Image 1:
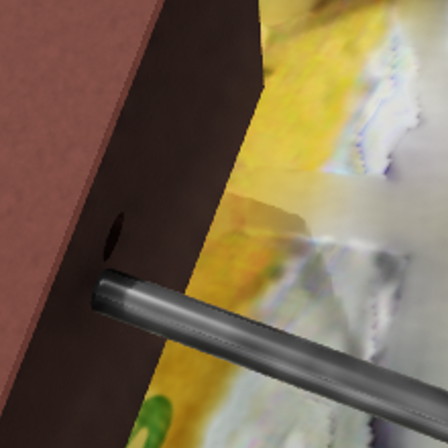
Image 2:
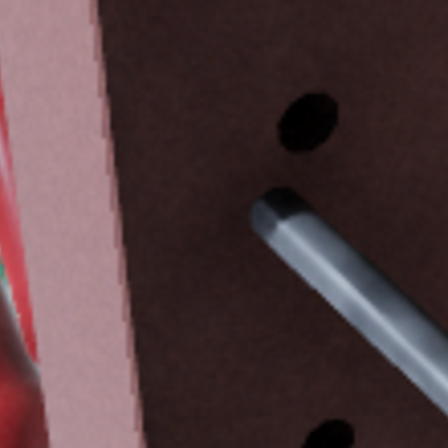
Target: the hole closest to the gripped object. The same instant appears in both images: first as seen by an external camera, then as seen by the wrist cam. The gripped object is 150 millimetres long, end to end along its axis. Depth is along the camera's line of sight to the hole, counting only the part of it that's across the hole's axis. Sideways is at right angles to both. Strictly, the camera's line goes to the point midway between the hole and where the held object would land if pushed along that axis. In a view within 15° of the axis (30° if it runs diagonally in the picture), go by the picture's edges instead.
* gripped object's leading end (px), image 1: (97, 287)
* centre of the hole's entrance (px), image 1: (113, 236)
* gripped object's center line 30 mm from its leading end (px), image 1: (358, 384)
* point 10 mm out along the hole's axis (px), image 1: (193, 266)
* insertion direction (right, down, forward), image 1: [-0.92, -0.34, 0.18]
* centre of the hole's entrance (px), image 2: (308, 122)
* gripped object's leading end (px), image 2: (272, 208)
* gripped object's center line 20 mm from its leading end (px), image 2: (396, 323)
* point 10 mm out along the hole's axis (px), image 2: (370, 178)
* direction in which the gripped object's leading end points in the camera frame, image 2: [-0.62, -0.52, 0.59]
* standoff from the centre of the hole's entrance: 1 mm
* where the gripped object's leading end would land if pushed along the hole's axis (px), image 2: (263, 200)
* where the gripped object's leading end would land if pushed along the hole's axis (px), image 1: (85, 283)
